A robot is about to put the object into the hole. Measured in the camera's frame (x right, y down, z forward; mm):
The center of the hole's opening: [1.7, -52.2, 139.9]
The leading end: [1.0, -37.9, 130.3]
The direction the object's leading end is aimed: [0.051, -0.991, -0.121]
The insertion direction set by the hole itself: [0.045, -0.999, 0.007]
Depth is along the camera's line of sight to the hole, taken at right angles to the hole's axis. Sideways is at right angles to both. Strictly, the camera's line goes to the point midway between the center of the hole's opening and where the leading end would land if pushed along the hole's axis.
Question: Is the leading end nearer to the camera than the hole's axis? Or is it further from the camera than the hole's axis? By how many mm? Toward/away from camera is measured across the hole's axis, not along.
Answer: 9.5 mm nearer
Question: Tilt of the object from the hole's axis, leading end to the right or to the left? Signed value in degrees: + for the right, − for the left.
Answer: 0
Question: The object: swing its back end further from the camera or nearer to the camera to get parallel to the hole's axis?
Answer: Nearer
